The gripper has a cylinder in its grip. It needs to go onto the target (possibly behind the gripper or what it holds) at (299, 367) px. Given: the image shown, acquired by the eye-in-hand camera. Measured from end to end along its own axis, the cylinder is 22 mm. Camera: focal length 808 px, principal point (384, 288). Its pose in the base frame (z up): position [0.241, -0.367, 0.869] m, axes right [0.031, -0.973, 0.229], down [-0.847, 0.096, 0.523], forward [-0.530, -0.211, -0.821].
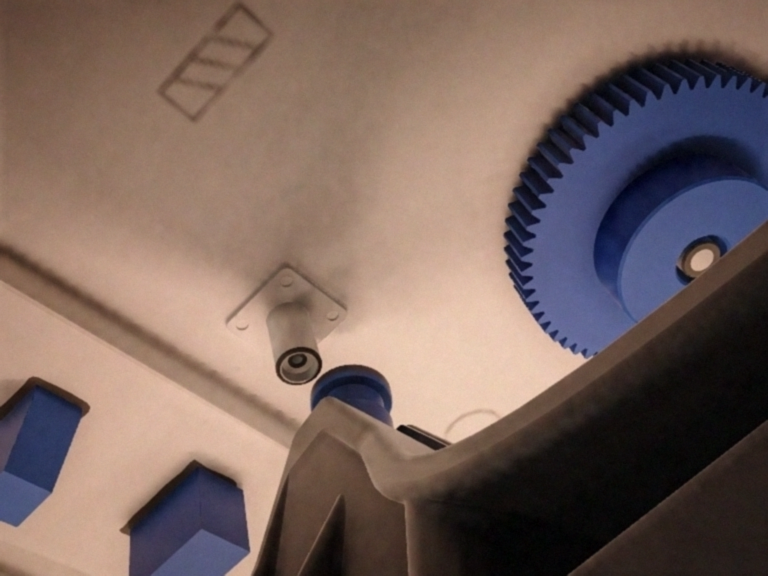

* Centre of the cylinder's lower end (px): (350, 394)
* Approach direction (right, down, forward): [-0.23, -0.52, 0.82]
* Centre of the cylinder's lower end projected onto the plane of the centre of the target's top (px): (347, 385)
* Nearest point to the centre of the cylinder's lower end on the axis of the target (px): (301, 377)

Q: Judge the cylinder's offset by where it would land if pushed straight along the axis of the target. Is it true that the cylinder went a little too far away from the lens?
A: Yes

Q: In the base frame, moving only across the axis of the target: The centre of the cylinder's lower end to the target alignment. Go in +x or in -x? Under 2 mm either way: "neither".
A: +x

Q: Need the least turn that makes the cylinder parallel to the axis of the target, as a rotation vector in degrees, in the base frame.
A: [7, 0, 0]

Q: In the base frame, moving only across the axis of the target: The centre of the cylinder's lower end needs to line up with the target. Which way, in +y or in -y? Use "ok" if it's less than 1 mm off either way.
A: +y

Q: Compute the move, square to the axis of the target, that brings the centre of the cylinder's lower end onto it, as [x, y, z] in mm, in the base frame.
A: [5.3, 8.8, 0.0]
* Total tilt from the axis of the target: 7 degrees
